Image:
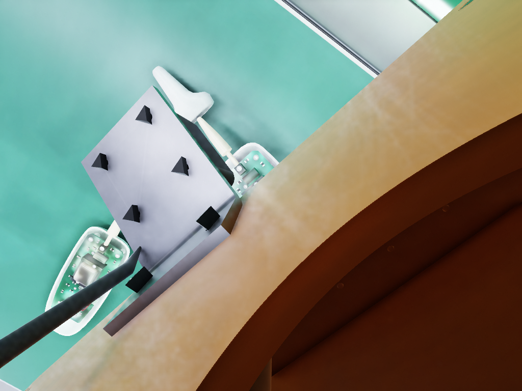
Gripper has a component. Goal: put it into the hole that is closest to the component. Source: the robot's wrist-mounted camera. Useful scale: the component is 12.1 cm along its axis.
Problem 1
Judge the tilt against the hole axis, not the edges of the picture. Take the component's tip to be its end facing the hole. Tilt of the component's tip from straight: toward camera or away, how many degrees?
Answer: Away, 13.4°
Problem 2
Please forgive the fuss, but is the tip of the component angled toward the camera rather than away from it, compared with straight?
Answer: No
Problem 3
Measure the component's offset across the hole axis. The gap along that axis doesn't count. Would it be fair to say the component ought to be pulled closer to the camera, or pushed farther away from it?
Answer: pushed
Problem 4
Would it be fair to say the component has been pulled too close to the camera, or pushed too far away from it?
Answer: pulled
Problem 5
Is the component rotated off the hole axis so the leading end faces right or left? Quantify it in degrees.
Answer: 1.2° right
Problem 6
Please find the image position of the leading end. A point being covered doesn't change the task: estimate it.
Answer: (198,118)
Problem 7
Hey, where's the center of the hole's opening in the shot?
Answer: (198,117)
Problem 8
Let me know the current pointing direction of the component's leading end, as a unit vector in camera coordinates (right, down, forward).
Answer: [-0.64, -0.77, 0.07]
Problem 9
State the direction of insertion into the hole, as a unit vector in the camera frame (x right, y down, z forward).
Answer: [-0.65, -0.74, -0.16]
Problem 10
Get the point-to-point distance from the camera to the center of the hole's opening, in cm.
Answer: 17.4 cm
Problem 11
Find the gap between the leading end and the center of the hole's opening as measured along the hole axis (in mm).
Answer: 2
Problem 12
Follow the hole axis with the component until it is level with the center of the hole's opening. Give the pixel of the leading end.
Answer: (195,114)
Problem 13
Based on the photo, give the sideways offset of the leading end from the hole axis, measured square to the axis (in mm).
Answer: 10
